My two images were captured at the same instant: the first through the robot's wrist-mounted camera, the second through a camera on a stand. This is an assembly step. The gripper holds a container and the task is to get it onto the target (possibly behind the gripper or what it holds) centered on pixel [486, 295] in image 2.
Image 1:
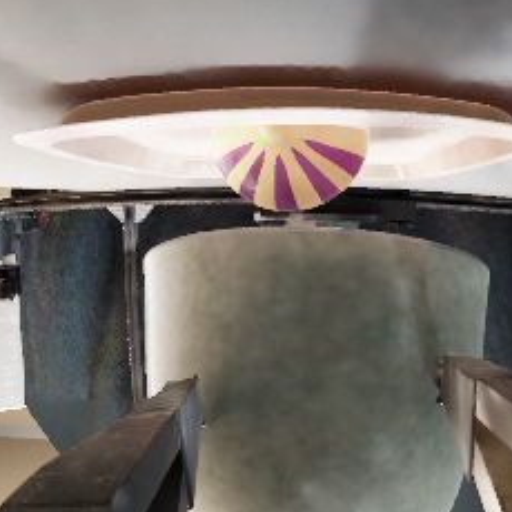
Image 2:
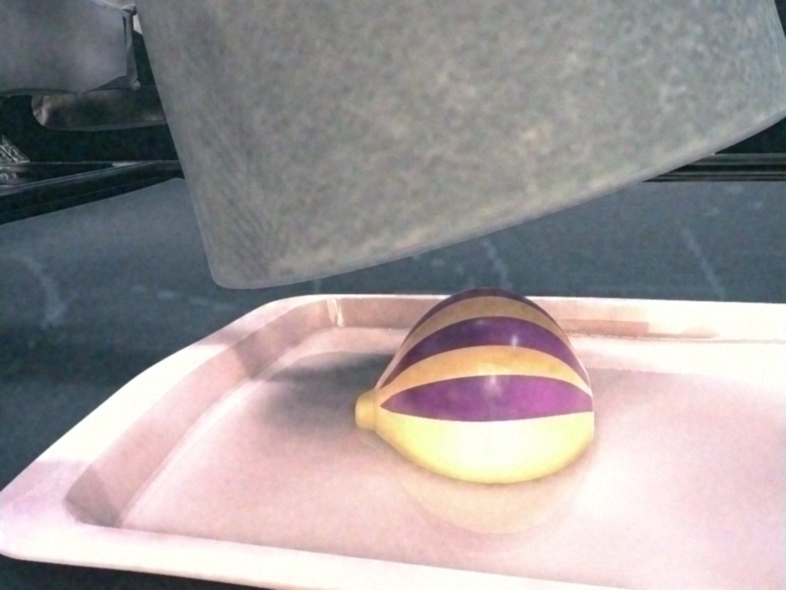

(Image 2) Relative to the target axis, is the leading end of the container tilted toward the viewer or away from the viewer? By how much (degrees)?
toward, 1°
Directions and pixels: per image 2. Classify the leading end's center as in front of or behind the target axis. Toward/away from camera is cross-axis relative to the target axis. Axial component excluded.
behind
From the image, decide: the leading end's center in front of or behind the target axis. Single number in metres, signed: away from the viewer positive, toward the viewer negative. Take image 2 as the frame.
0.0108
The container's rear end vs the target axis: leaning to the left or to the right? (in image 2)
left
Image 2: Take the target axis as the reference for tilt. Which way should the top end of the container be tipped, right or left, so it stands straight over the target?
It should be tipped right.
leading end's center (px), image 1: (316, 268)
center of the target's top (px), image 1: (287, 208)
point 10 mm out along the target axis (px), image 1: (287, 236)
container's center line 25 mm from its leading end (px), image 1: (314, 336)
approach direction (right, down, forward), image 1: [0.02, -0.96, -0.29]
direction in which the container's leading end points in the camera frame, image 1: [0.03, -1.00, 0.00]
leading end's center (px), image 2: (489, 187)
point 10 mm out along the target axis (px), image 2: (486, 249)
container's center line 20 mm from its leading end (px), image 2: (462, 97)
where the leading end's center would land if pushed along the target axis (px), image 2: (489, 283)
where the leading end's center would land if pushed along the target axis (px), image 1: (317, 209)
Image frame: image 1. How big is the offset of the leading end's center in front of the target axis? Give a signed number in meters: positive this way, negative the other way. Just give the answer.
0.0005
